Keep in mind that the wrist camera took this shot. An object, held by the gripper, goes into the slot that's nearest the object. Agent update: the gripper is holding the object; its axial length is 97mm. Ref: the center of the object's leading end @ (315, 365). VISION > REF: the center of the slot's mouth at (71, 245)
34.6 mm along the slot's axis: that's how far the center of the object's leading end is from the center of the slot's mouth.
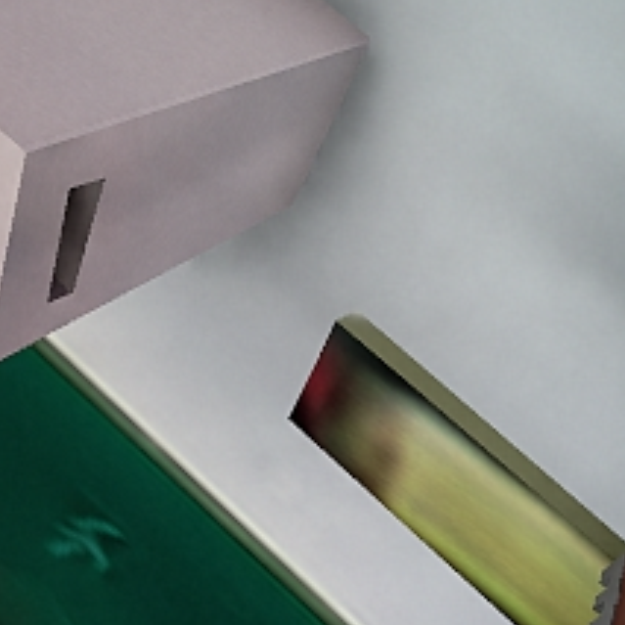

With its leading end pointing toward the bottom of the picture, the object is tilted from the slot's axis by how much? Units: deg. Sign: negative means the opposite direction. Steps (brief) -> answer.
Leading end at (315, 365)
30 mm back along its center line: (503, 530)
If it were straight, that would be at (506, 526)
The difference has a component of 5.6 px toward the bottom of the picture
At about 8.46 px/mm, that's 5.6 / 8.46 = 0.7 mm
Its rear end leans asin(0.7 / 30) = 1° that way, so its leading end points toward the top of the picture
Final answer: -1

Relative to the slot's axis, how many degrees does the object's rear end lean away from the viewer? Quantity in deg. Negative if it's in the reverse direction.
-2

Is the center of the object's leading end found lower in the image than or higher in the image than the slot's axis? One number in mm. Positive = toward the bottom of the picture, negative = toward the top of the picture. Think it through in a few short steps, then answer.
Leading end at (315, 365), slot at (71, 245)
Gap along the axis ≈ 34.6 mm
Pushed straight in, it lands at (104, 187)
Its miss has a component of 65.2 px toward the top of the picture
Scale that way ≈ 7.93 px/mm
Offset = 65.2 / 7.93 = 8.2 mm
Final answer: -8.2

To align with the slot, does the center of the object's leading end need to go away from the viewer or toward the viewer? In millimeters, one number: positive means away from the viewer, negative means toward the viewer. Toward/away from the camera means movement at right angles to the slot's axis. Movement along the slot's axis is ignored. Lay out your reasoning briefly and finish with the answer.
Leading end at (315, 365), slot at (71, 245)
Gap along the axis ≈ 34.6 mm
Pushed straight in, it lands at (104, 187)
Its miss has a component of 11.0 px toward the viewer
Scale that way ≈ 3.86 px/mm
Offset = 11.0 / 3.86 = 2.8 mm
Final answer: +2.8

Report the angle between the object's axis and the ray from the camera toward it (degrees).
78°

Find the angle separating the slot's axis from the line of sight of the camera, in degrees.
64°

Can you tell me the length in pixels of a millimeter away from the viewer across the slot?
3.8
